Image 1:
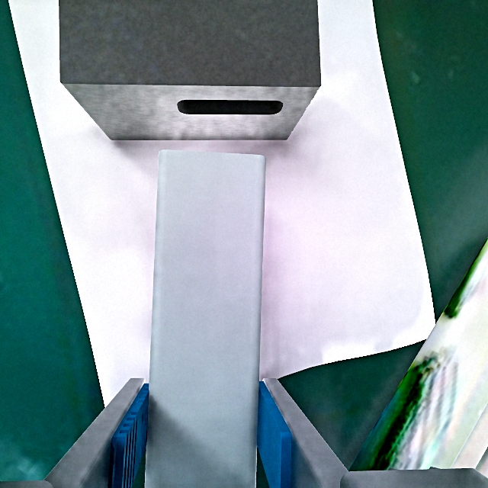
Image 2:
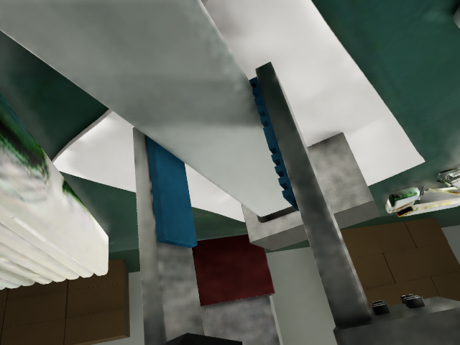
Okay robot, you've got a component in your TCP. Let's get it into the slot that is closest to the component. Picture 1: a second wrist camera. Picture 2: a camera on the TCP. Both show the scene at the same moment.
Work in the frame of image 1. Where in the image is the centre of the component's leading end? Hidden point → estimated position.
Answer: (213, 156)
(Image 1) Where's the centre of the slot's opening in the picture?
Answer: (230, 107)
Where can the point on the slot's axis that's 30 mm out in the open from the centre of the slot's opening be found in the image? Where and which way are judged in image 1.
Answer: (233, 181)
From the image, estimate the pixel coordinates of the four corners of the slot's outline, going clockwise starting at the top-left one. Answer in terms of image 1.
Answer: (175, 99), (285, 100), (278, 114), (179, 114)
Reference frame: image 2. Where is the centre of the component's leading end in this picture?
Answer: (283, 199)
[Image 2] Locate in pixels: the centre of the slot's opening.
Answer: (282, 206)
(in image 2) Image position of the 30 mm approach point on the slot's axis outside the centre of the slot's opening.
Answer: (266, 195)
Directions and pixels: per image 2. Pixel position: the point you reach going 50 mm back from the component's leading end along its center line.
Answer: (256, 171)
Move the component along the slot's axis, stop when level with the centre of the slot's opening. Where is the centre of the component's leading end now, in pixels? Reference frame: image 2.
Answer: (293, 207)
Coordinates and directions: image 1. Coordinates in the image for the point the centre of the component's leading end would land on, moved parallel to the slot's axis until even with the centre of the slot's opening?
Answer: (211, 103)
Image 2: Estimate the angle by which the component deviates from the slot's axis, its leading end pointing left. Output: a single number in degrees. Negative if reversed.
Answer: 4
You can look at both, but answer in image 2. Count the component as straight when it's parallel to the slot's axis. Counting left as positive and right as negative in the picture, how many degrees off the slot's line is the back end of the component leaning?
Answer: -4°
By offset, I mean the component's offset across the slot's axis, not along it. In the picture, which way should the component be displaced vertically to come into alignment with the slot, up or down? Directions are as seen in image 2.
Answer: Up
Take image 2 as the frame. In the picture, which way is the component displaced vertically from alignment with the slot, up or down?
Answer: Down
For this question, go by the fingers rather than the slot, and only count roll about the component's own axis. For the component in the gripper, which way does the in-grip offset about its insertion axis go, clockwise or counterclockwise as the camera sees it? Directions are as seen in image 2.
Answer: counterclockwise
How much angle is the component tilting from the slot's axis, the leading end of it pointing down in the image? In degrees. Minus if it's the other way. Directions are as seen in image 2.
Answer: 2
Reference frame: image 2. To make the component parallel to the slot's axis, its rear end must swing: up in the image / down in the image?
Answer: Down
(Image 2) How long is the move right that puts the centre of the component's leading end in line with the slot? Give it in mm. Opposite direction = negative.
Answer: -8
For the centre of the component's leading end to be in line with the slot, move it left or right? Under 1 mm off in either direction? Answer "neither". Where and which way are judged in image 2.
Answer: Left
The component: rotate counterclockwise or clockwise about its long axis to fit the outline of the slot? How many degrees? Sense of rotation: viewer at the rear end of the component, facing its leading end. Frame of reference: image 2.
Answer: Clockwise, 1°
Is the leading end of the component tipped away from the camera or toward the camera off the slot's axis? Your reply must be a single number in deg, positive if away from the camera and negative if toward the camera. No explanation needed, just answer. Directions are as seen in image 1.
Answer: -1
